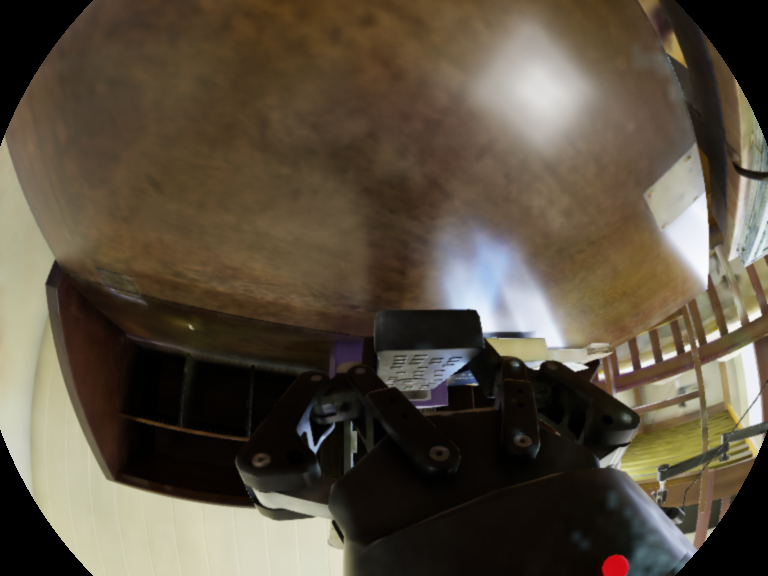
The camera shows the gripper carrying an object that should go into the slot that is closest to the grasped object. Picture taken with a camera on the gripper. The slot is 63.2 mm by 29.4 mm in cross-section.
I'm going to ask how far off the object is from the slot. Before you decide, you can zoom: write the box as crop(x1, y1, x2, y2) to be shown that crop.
crop(300, 230, 600, 530)
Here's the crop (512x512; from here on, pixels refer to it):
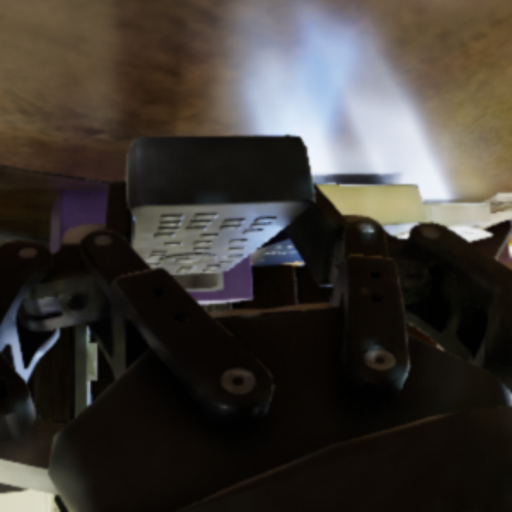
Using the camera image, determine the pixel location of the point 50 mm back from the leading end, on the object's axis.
[186, 234]
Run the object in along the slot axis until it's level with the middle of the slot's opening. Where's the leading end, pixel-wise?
[152, 263]
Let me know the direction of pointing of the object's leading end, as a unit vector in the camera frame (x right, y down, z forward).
[-0.06, 0.49, 0.87]
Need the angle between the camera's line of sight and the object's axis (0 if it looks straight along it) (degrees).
13°
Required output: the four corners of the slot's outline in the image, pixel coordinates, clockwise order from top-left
[123, 242], [215, 244], [218, 288], [123, 289]
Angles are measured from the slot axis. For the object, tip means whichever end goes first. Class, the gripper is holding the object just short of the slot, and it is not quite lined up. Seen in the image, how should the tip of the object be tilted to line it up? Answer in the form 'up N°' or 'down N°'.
up 7°
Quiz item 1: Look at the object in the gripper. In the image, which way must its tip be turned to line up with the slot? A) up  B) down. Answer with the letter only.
A
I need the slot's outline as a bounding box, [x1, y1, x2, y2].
[123, 242, 218, 289]
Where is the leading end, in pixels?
[173, 255]
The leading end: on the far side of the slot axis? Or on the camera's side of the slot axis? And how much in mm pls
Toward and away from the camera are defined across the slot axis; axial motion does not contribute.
camera's side, 11.1 mm
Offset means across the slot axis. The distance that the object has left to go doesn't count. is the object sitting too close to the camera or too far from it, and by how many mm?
too close to the camera, 11.1 mm
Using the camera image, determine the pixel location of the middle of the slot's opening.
[171, 266]
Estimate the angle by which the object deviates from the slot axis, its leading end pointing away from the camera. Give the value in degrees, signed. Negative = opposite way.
+11
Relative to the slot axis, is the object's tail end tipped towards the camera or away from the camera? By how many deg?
towards, 11°
